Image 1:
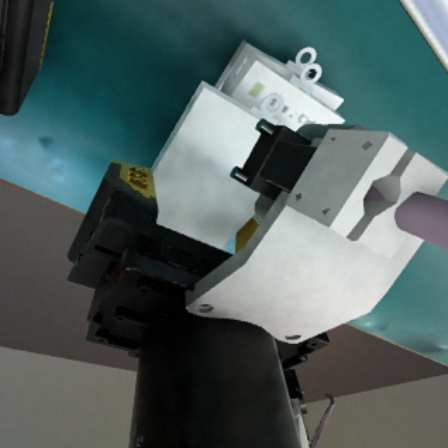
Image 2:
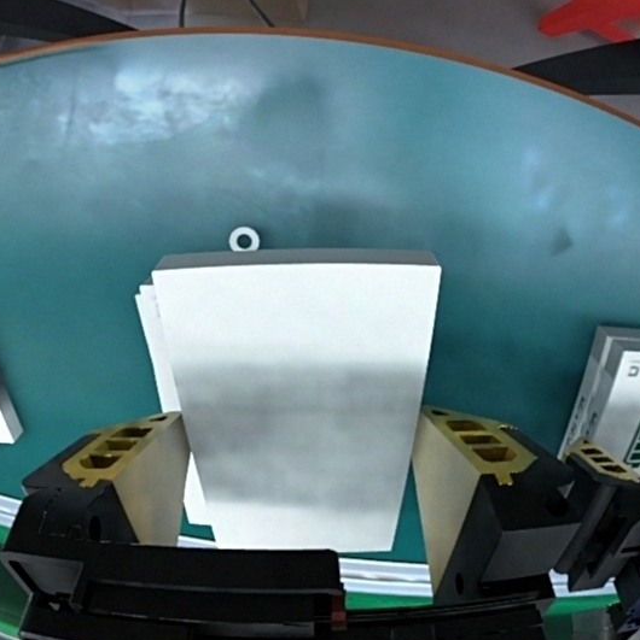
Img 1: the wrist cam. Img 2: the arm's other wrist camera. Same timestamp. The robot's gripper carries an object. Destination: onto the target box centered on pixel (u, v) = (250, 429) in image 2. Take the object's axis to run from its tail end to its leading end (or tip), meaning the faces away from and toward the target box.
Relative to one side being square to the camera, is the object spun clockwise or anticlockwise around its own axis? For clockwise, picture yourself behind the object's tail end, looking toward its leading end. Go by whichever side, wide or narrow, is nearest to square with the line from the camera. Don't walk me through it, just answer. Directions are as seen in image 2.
Anticlockwise
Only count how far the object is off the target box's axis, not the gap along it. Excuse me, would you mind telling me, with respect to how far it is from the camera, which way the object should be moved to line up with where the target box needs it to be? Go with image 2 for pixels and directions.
Farther from the camera
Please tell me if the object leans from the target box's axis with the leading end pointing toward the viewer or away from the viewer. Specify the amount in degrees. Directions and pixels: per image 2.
Toward, 4 degrees
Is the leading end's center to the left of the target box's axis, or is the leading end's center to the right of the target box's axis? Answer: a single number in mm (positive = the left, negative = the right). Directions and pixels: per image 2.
-19.4
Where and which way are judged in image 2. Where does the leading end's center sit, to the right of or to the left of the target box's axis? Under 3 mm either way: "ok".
Right
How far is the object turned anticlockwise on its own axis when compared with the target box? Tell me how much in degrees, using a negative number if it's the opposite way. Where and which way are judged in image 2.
1
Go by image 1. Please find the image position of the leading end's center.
[199, 191]
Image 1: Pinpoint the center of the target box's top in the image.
[237, 167]
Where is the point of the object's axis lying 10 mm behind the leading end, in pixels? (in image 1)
[200, 200]
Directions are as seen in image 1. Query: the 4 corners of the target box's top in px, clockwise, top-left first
[256, 59], [346, 120], [227, 231], [153, 203]
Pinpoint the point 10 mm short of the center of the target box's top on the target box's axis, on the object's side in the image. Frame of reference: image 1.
[240, 175]
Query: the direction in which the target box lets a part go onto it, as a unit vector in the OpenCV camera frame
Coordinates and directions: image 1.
[-0.01, -0.68, 0.73]
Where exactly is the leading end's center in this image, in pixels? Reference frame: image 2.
[301, 423]
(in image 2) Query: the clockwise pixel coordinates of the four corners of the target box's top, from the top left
[138, 284], [348, 283], [335, 533], [188, 523]
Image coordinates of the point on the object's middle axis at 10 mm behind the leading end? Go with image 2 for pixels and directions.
[300, 442]
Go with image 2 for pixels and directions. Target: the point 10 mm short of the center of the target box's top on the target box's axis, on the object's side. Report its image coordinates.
[246, 444]
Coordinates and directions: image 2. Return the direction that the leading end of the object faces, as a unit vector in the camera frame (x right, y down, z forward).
[0.00, -0.62, 0.78]
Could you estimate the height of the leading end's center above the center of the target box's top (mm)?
21.3 mm
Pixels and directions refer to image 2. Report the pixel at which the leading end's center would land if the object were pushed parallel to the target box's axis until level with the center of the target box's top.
[305, 392]
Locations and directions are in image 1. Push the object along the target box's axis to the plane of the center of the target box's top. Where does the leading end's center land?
[197, 173]
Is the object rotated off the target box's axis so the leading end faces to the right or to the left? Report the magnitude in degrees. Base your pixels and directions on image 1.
Left, 1 degree
